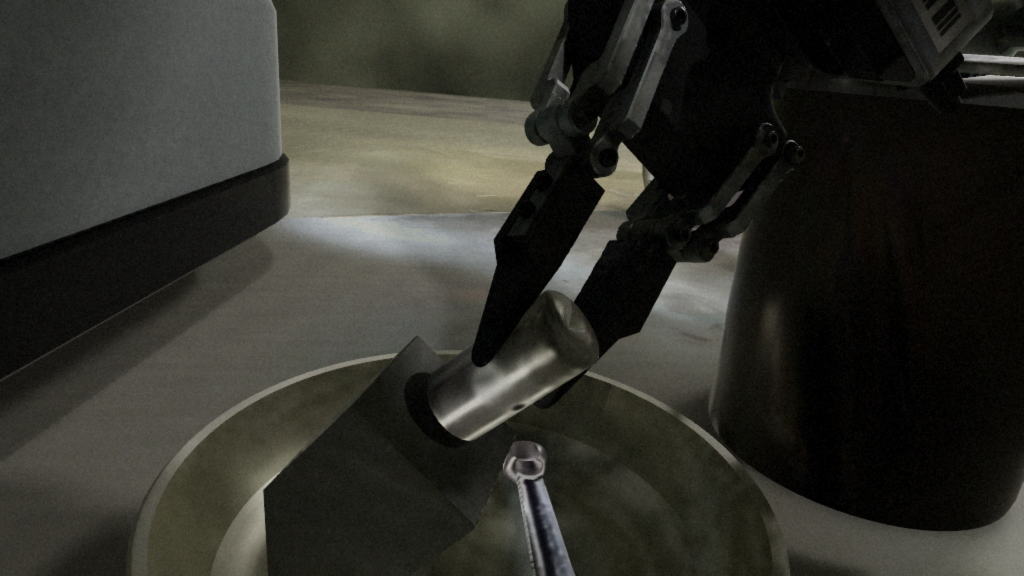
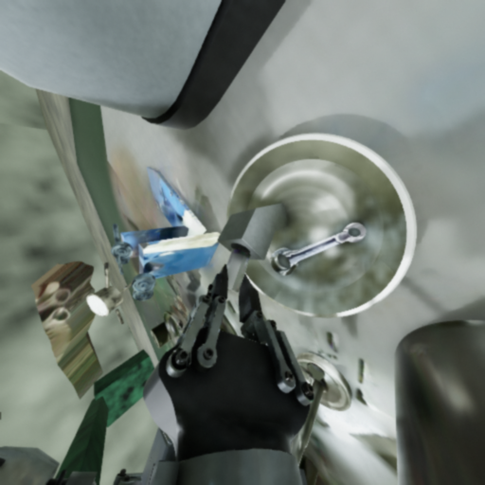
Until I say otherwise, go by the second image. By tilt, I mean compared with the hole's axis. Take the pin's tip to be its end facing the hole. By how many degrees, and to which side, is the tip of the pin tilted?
4° to the left

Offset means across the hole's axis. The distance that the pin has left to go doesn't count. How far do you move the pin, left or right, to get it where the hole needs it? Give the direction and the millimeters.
3.3 mm left

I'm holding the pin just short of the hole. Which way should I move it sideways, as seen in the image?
Left.

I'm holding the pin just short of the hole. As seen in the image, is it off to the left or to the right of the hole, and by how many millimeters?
To the right, 3.3 mm

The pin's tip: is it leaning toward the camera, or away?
toward

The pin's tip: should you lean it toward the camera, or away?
away

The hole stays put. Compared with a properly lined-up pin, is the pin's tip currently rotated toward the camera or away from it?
The tip is rotated 4° toward the camera.
